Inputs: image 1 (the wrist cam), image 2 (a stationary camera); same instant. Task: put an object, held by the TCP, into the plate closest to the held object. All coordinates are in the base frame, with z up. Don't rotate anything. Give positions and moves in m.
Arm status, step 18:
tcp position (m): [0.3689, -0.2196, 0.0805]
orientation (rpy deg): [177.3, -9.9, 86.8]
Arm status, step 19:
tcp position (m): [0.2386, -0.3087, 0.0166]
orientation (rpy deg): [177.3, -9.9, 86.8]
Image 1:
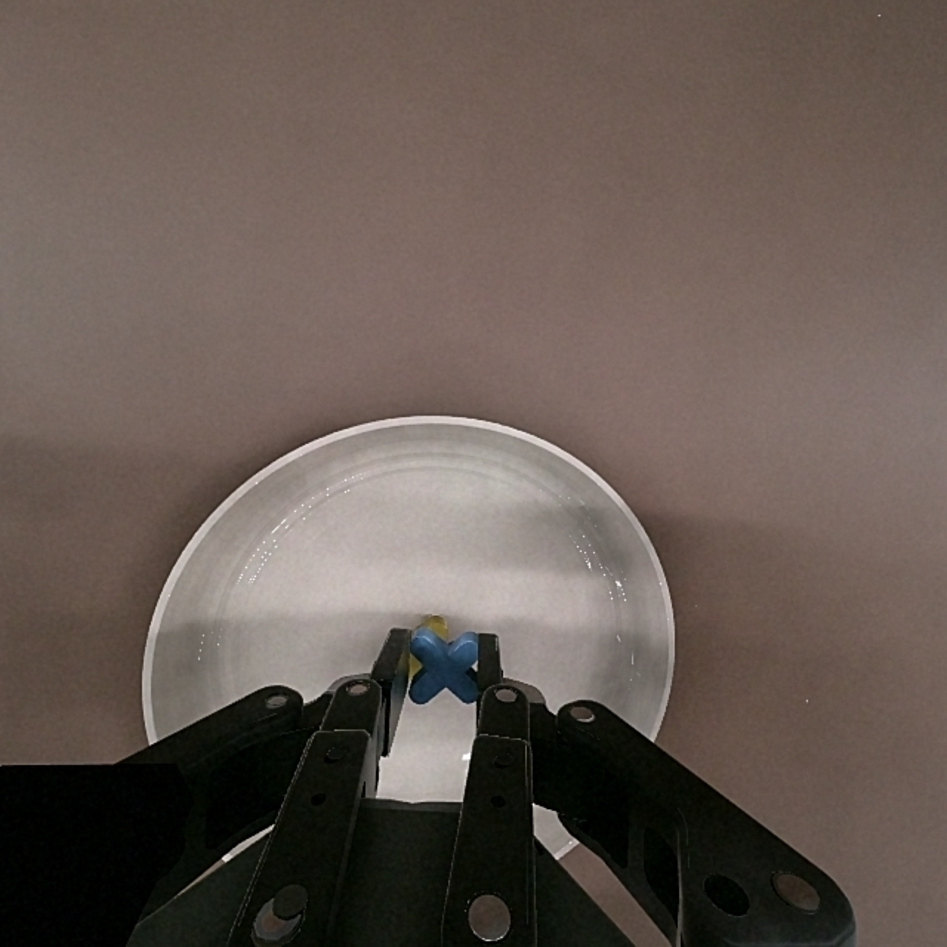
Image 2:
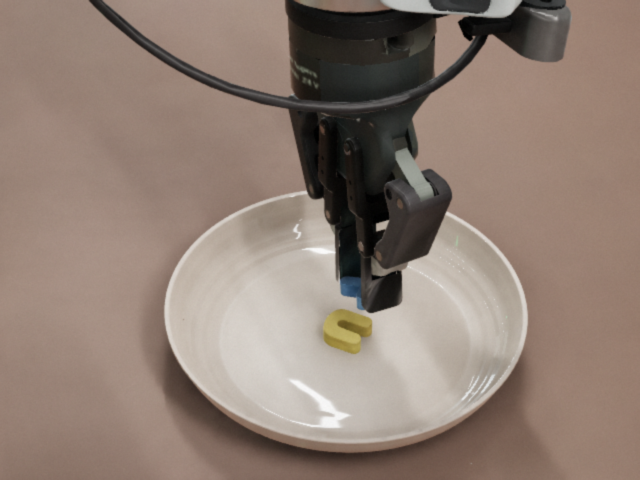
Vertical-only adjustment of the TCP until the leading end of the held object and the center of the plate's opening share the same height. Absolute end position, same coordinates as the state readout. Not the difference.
[0.2386, -0.3087, 0.0091]
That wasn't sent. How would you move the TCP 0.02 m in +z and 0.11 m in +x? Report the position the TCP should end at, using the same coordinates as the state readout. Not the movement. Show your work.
Now at [0.2386, -0.3087, 0.0166]
Move by [0.1100, 0.0000, 0.0200]
x: 0.2386 + 0.1100 = 0.3486
y: -0.3087 + 0.0000 = -0.3087
z: 0.0166 + 0.0200 = 0.0366
Final answer: [0.3486, -0.3087, 0.0366]
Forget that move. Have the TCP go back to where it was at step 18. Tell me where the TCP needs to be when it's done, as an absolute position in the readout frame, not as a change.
[0.3689, -0.2196, 0.0805]
